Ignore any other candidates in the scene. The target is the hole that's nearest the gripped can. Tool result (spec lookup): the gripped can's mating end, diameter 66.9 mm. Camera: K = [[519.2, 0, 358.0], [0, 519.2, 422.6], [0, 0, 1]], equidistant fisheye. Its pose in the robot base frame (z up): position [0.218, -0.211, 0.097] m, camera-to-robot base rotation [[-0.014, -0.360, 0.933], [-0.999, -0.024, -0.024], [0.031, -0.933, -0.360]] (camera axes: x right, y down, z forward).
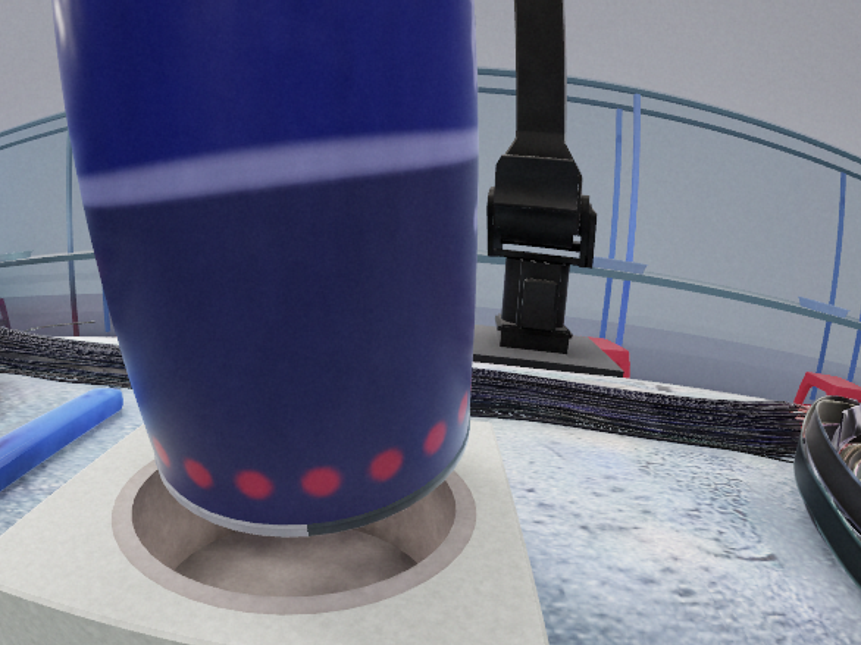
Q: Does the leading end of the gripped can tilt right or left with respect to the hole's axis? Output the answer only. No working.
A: right
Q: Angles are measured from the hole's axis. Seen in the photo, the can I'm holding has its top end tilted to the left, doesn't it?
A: Yes
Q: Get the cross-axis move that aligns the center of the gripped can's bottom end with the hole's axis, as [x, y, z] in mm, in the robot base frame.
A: [-7.7, 3.2, 0.0]
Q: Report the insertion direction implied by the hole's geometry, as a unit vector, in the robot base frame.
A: [0.00, 0.00, -1.00]
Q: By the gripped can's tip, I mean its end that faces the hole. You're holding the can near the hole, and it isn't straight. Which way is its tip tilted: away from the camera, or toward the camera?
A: away
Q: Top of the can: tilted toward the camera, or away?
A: Toward
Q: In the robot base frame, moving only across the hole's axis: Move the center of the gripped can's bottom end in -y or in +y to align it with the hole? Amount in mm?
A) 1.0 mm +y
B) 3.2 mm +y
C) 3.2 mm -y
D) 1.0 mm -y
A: B
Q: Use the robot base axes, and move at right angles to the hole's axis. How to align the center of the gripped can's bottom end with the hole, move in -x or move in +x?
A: -x
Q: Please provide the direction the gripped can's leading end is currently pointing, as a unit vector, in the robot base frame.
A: [0.24, -0.09, -0.97]
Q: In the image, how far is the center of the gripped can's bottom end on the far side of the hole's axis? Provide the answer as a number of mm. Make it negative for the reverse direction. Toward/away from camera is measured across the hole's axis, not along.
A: 7.3
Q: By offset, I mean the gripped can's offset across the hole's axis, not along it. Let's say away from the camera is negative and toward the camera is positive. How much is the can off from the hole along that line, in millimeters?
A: -7.3 mm
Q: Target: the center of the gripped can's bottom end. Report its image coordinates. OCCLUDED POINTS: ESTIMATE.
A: x=310, y=422
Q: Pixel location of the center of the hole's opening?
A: x=293, y=491
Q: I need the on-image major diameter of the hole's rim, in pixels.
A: 325 px
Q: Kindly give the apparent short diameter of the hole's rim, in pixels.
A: 165 px
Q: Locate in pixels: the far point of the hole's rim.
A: x=294, y=431
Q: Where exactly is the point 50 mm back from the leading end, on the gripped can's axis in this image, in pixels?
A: x=280, y=182
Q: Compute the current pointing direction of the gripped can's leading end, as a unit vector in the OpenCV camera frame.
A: [0.06, 0.82, 0.57]
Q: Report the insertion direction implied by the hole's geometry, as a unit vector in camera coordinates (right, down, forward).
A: [-0.03, 0.93, 0.36]
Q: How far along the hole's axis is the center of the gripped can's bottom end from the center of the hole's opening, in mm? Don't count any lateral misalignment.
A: 12.8 mm
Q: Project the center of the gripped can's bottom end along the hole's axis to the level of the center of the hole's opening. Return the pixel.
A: x=310, y=475
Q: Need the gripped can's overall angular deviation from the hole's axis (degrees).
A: 15°
